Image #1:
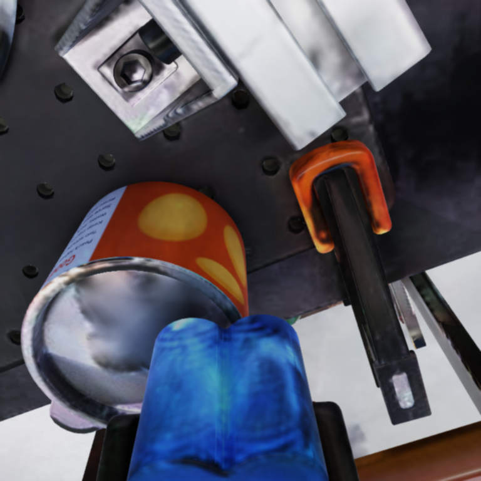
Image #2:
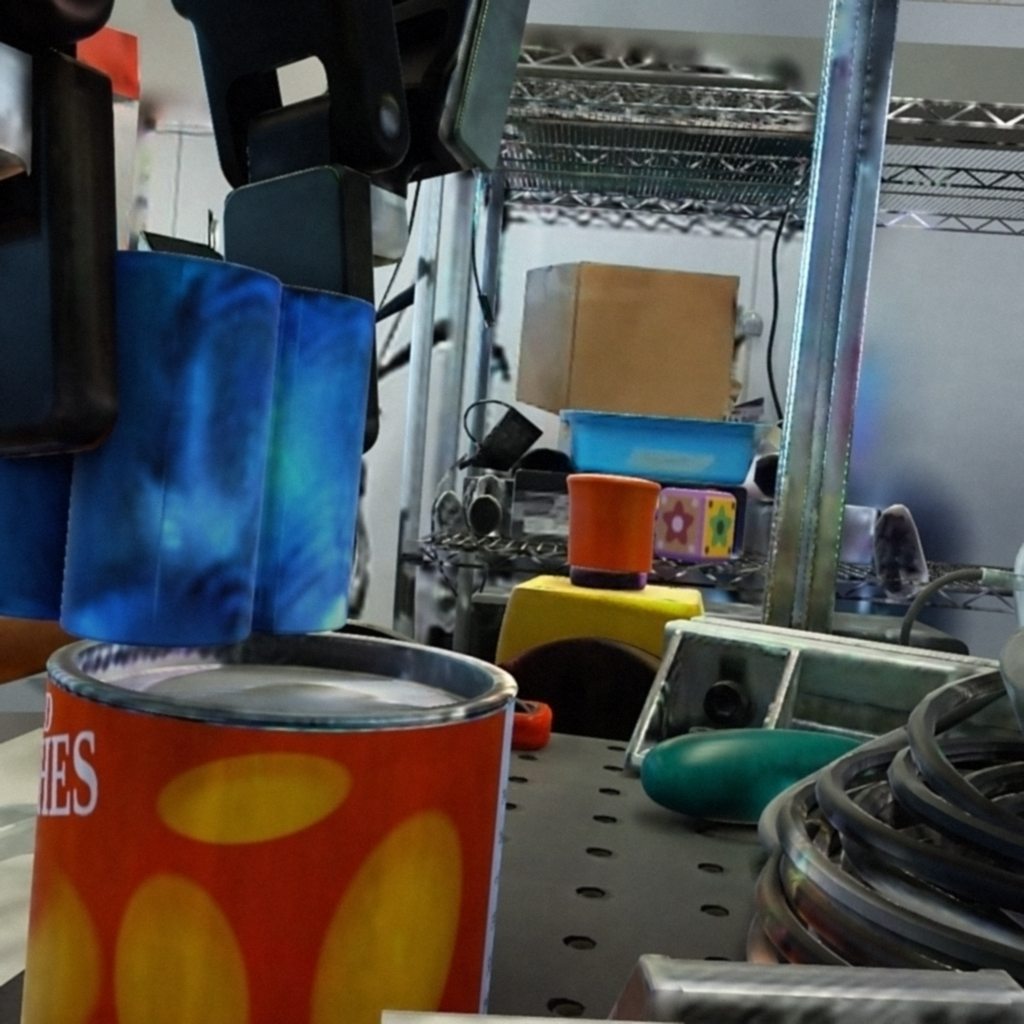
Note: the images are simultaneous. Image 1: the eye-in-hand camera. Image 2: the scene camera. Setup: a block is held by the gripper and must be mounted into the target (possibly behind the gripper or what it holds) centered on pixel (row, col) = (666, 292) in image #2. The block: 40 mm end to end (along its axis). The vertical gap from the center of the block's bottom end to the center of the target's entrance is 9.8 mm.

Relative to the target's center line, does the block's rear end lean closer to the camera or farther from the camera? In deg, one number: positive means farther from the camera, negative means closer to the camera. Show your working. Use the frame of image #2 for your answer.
Leading end at (164, 613)
30 mm back along its center line: (185, 366)
If it were straight, that would be at (180, 365)
The difference has a component of 0.4 px closer to the camera
At about 0.8 px/mm, that's 0.4 / 0.8 = 0.5 mm
Its rear end leans asin(0.5 / 30) = 1° that way, so its leading end points farther from the camera
=> -1
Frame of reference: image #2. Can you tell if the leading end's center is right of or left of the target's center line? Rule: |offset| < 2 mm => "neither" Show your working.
Leading end at (164, 613), target at (292, 666)
Gap along the axis ≈ 9.8 mm
Pushed straight in, it lands at (159, 693)
Its miss has a component of 130.7 px left
Scale that way ≈ 7.8 px/mm
Offset = 130.7 / 7.8 = 16.8 mm
=> Left
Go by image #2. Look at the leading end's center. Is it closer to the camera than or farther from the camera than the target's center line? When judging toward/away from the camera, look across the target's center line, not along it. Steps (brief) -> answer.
Image #2: leading end at (164, 613), target at (292, 666)
Image #1: leading end at (228, 371), target at (137, 356)
Let g be the gap along the axis, d the offset away from image #2's camera, and s the offset to the right in image #2
s ≈ -16.8 mm
In image #2 it looks 5.7 mm out along the axis: 0.98 g + 0.19 d + 0.01 s = 5.7
In image #1 it looks -0.3 mm out along the axis: 0.69 g + 0.64 d - 0.33 s = -0.3
Solving: g = 9.8 mm, d = -19.7 mm
=> Closer
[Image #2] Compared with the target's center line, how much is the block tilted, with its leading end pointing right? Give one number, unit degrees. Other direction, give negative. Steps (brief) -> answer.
Leading end at (164, 613)
30 mm back along its center line: (185, 366)
If it were straight, that would be at (180, 365)
The difference has a component of 5.0 px right
At about 8.72 px/mm, that's 5.0 / 8.72 = 0.6 mm
Its rear end leans asin(0.6 / 30) = 1° that way, so its leading end points left
=> -1
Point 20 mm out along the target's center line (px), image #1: (124, 413)
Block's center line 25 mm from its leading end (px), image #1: (229, 453)
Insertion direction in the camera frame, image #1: [-0.03, -0.49, 0.87]
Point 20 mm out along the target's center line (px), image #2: (302, 527)
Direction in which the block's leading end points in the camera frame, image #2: [-0.10, 0.99, 0.05]
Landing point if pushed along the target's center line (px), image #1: (228, 346)
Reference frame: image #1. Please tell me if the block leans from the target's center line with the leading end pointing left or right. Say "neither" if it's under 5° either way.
neither
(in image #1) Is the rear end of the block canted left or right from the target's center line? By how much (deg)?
0°
